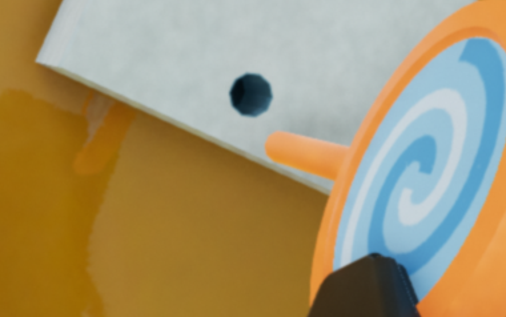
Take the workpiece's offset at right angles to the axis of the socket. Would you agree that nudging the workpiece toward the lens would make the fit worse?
No
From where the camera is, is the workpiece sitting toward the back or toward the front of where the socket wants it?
back
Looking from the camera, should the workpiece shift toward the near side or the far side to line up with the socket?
Near side
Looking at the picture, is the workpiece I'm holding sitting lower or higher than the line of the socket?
lower
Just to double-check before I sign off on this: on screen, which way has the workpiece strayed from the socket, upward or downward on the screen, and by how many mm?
Downward, 6 mm
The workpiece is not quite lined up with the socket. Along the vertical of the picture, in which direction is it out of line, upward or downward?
Downward
